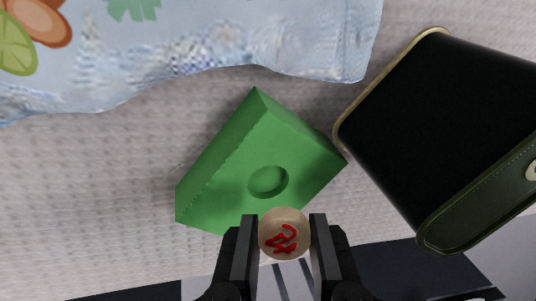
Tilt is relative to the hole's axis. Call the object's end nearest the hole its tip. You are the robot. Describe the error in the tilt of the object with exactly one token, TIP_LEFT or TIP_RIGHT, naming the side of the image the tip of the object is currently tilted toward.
TIP_RIGHT
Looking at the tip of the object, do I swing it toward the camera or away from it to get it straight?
Toward
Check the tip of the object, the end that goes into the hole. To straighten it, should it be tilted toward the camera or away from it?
Toward the camera
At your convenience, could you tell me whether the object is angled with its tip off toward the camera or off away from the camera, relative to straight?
Away
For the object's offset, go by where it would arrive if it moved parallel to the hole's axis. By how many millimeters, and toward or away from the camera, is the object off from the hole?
6.3 mm toward the camera.
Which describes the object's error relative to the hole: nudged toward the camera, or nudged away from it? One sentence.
It's nudged toward the camera.
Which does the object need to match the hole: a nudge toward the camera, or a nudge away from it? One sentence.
It needs a nudge away from the camera.
